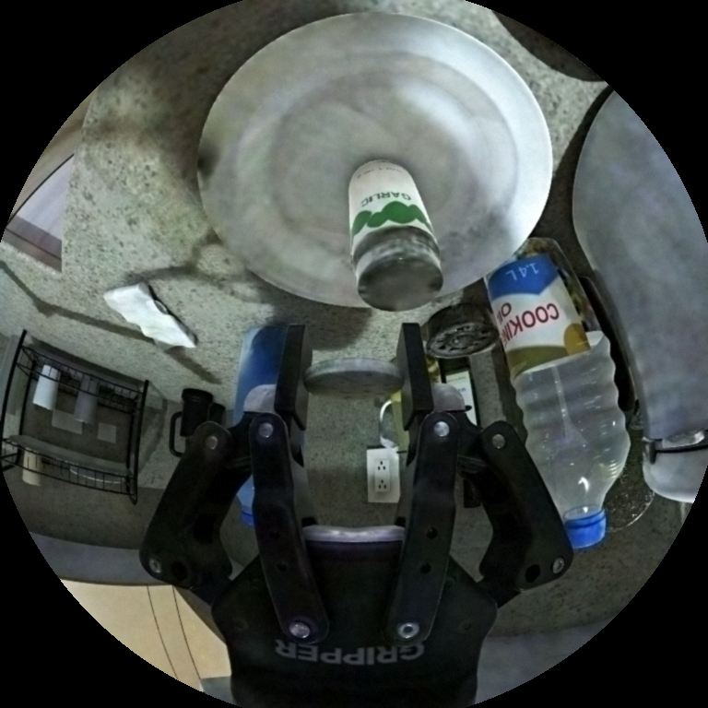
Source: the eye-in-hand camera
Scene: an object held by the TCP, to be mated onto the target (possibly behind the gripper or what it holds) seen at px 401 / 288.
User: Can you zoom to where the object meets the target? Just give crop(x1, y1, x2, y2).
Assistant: crop(200, 170, 540, 510)
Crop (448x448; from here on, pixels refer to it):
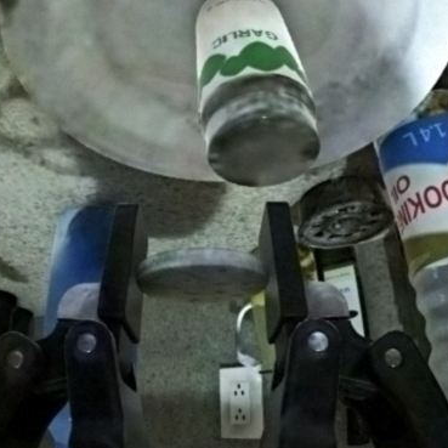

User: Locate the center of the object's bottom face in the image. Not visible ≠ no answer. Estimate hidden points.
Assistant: (202, 272)

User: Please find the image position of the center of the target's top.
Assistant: (265, 157)

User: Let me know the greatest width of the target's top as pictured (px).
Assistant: 114

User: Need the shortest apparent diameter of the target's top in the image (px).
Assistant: 70

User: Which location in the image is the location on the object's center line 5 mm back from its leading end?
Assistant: (202, 288)

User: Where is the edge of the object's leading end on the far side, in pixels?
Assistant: (209, 290)

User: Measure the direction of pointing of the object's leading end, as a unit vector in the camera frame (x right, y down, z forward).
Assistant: [-0.01, -0.91, 0.41]

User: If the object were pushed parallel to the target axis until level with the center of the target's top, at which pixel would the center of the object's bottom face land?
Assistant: (199, 158)

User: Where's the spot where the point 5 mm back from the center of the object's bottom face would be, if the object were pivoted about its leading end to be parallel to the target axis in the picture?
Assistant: (202, 288)
